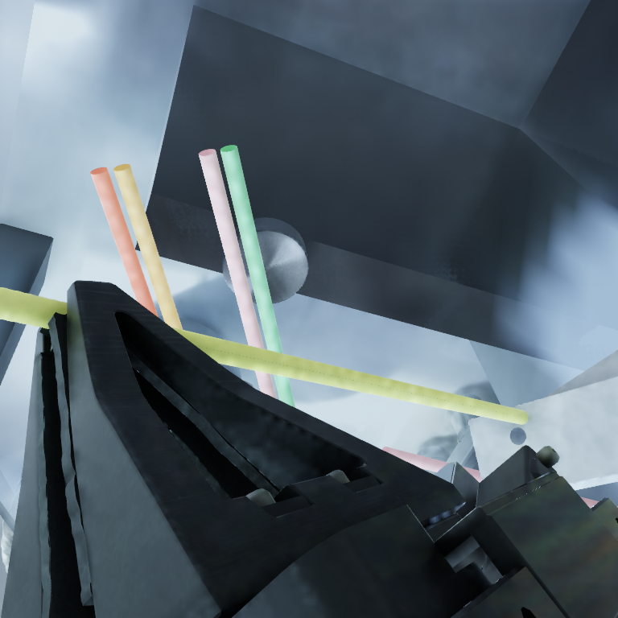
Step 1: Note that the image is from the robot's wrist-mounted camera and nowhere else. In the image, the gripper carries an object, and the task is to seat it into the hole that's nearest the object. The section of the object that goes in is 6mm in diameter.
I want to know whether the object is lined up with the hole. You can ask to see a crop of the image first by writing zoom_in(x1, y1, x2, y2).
zoom_in(460, 350, 560, 450)
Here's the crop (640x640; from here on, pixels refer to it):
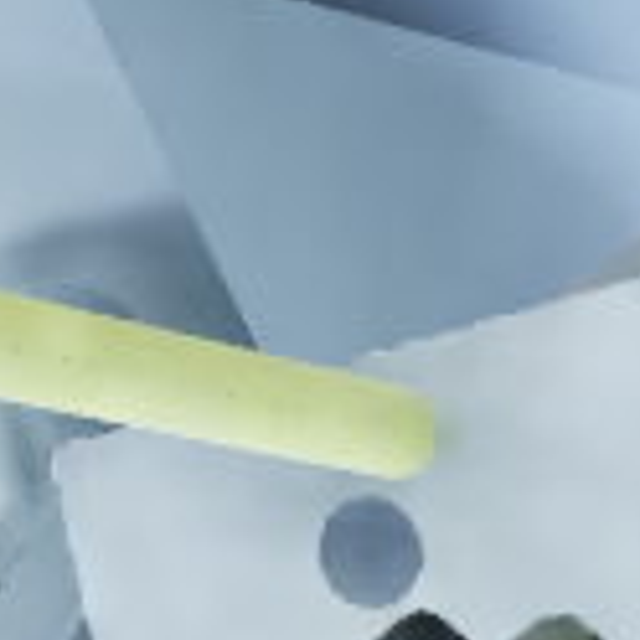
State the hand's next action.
Shift the object 7.9 mm down in the image and 2.6 mm away from the camera. Then slide it straight in.
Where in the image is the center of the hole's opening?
[370, 552]
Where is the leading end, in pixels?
[392, 431]
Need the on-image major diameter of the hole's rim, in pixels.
114 px
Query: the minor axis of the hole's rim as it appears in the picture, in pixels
104 px
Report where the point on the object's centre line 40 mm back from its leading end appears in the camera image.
[81, 363]
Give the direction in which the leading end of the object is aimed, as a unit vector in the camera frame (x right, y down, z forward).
[0.67, 0.21, 0.71]
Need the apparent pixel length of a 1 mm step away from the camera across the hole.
14.7
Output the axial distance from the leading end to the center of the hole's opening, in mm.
4.4 mm
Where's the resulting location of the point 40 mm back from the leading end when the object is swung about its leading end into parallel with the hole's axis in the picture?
[84, 375]
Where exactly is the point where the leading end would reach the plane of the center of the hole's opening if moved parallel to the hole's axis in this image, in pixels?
[422, 436]
